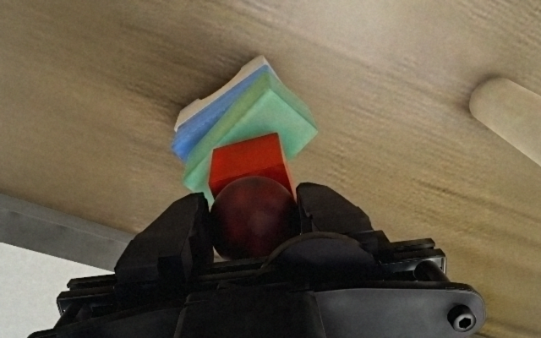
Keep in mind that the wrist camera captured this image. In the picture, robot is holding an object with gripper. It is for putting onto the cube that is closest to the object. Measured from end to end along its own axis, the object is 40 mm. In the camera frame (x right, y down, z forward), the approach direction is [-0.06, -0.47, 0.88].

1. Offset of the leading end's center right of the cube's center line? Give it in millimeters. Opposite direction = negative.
-1
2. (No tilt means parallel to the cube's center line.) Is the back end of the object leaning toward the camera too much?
No
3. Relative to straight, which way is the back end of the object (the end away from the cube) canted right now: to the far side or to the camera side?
Far side
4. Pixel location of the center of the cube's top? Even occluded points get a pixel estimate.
(255, 204)
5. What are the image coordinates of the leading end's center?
(253, 207)
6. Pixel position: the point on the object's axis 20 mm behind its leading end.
(256, 244)
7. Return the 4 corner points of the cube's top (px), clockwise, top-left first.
(204, 183), (282, 161), (302, 224), (230, 244)
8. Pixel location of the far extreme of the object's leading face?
(255, 236)
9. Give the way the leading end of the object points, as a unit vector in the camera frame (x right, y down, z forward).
[-0.07, -0.55, 0.83]
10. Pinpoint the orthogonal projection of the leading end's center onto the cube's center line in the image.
(255, 207)
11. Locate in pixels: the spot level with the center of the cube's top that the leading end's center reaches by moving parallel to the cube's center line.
(253, 204)
